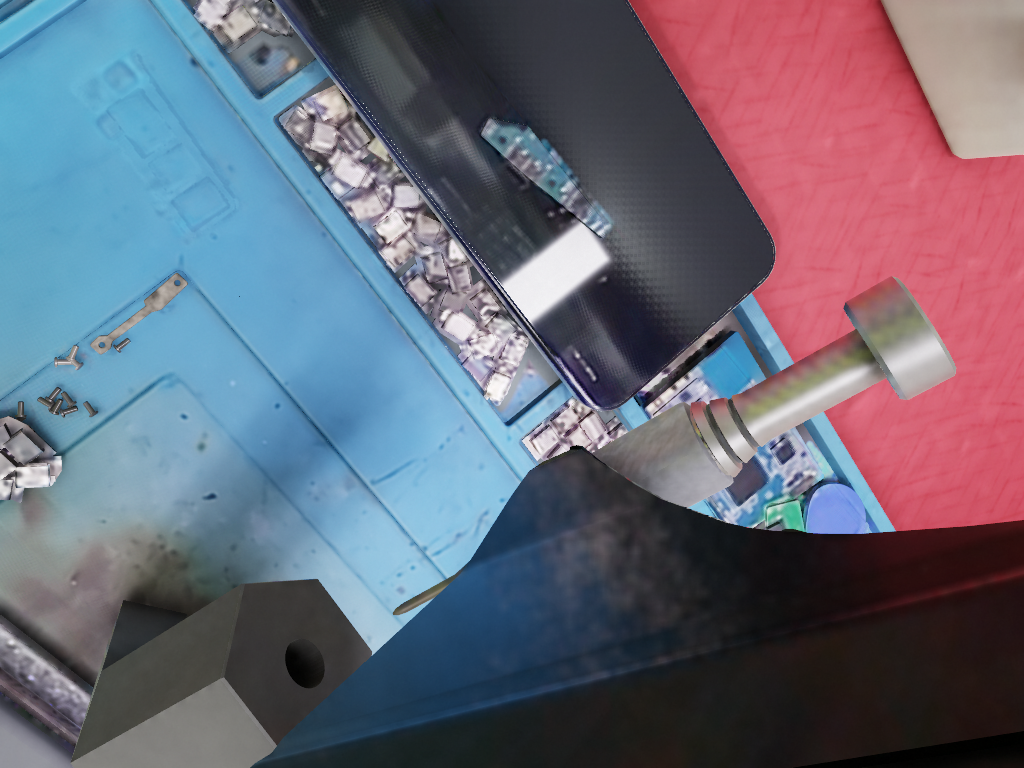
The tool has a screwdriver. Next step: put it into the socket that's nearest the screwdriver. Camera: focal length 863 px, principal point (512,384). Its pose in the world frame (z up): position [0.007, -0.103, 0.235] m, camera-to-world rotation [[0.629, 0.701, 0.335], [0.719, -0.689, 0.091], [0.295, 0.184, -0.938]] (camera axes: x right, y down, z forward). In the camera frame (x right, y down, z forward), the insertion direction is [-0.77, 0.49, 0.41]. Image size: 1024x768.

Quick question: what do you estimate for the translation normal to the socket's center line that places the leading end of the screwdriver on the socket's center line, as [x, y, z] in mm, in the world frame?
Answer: [-2.4, -2.2, 3.6]
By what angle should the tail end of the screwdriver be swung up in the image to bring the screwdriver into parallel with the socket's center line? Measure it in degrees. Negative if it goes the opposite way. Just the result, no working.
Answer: 0
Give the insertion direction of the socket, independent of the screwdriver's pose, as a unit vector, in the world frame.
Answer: [0.00, -0.86, -0.52]
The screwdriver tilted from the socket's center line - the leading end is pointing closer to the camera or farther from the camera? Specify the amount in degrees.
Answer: Closer, 5°
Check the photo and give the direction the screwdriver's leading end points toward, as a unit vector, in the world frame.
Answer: [-0.04, -0.89, -0.46]
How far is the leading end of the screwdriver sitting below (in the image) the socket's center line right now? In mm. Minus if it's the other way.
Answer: -0.3
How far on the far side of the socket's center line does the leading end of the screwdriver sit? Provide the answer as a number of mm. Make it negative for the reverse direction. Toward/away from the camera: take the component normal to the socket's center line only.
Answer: 4.8
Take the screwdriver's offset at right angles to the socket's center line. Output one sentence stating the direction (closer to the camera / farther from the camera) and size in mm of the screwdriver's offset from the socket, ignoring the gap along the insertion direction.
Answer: The screwdriver is 4.8 mm farther from the camera.
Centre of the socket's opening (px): (305,663)
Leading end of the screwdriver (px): (393,613)
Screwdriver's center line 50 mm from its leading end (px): (605,498)
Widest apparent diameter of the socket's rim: 51 px
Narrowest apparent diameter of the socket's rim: 37 px
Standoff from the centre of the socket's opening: 21.4 mm
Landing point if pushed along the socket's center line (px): (320,653)
